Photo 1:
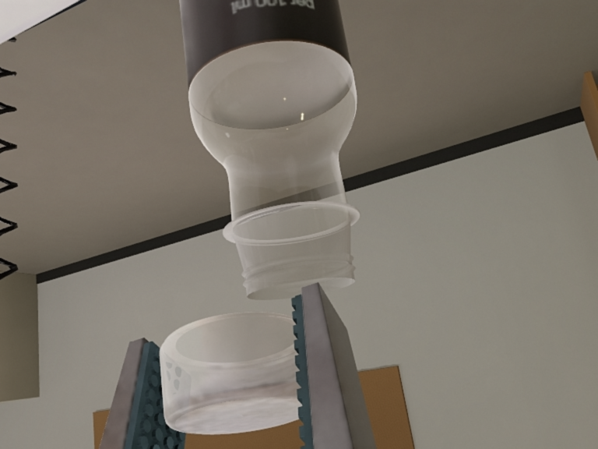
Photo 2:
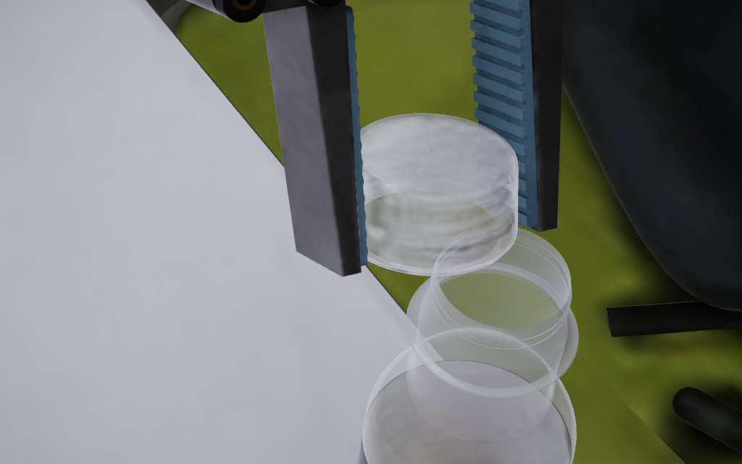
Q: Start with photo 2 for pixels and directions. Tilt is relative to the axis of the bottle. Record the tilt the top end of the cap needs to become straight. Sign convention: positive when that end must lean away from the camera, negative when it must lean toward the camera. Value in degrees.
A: -16°
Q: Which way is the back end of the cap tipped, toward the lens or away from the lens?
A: Away from the lens
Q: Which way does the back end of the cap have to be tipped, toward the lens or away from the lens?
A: Toward the lens
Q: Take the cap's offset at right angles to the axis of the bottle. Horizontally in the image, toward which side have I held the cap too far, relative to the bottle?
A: The left.
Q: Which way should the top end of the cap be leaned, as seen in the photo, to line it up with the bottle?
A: Right
